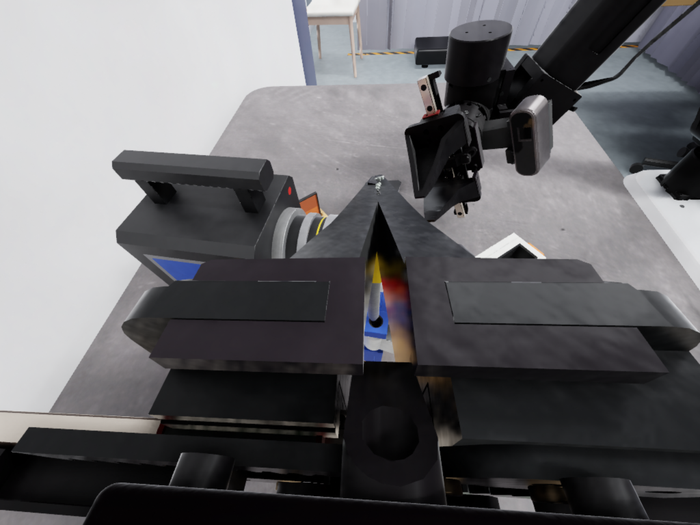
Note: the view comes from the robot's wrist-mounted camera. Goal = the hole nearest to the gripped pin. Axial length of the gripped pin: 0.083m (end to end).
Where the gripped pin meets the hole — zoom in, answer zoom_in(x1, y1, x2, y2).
zoom_in(320, 270, 420, 370)
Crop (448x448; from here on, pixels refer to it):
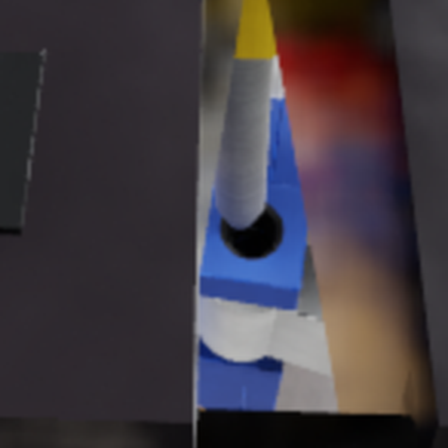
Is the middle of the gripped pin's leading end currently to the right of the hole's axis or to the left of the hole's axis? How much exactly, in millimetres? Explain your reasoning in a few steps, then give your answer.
Bottom at (239, 216), hole at (251, 229)
Gap along the axis ≈ 5.3 mm
Pushed straight in, it lands at (239, 230)
Its miss has a component of 12.6 px to the left
Scale that way ≈ 6.89 px/mm
Offset = 12.6 / 6.89 = 1.8 mm
So: 1.8 mm left
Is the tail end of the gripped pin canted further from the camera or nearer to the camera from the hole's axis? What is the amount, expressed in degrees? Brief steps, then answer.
If it were straight, the gripped pin would be seen about 23° from end-on
It's seen about 26° from end-on
Its tail end leans 26 - 23 = 3° further from the camera, so its bottom points nearer to the camera
So: 3° further
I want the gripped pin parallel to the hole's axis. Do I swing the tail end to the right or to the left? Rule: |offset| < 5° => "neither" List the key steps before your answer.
Bottom at (239, 216)
50 mm back along its center line: (243, 11)
If it were straight, that would be at (248, 35)
The difference has a component of 6.1 px to the left
At about 9.22 px/mm, that's 6.1 / 9.22 = 0.7 mm
Its tail end leans asin(0.7 / 50) = 1° that way, so its bottom points to the right
So: neither
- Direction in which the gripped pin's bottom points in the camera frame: [0.06, 0.61, 0.79]
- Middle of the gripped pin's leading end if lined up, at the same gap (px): (252, 214)
